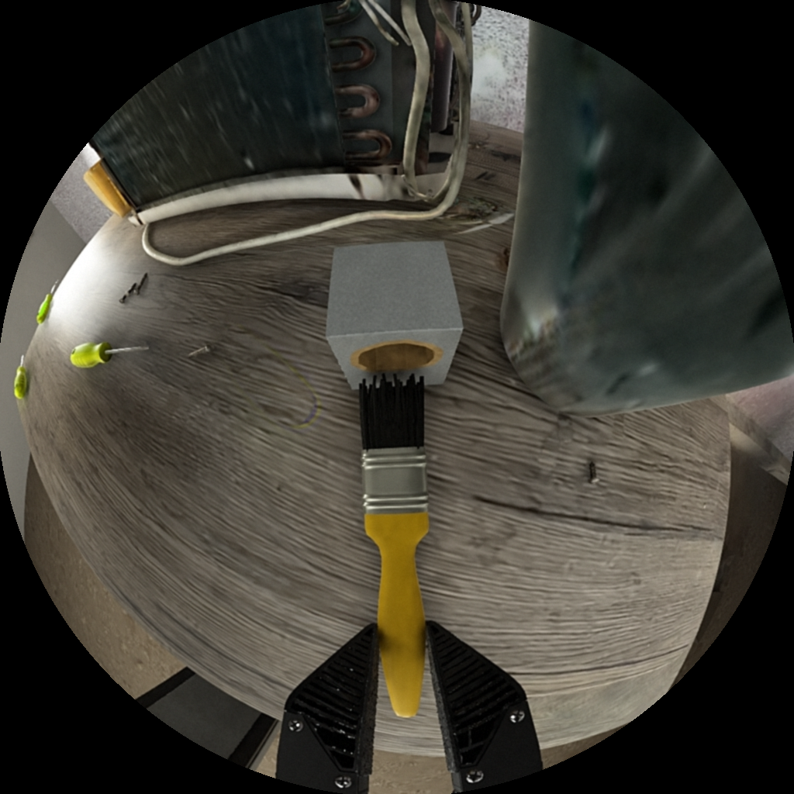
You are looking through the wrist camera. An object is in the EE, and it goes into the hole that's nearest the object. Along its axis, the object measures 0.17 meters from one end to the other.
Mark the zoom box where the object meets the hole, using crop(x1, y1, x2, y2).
crop(240, 310, 560, 630)
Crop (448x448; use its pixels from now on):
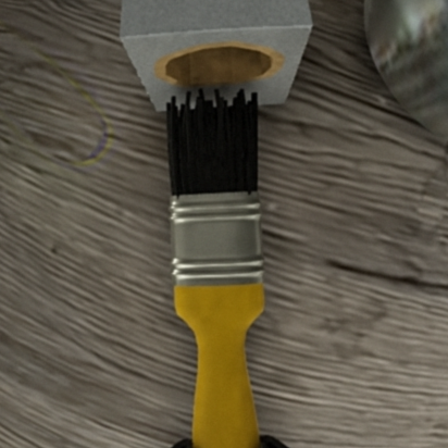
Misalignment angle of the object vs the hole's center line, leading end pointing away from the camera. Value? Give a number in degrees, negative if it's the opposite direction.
0
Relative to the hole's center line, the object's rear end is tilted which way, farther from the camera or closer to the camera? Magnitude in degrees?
0°
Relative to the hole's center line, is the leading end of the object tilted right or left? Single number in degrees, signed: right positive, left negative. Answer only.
1
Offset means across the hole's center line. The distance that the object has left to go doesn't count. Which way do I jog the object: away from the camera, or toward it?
toward
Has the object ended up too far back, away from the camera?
Yes
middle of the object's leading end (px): [210, 96]
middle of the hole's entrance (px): [218, 66]
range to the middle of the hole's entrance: 11.2 cm
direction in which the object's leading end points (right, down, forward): [-0.04, -0.95, 0.31]
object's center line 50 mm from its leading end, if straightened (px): [219, 259]
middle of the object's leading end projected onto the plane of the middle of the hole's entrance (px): [210, 84]
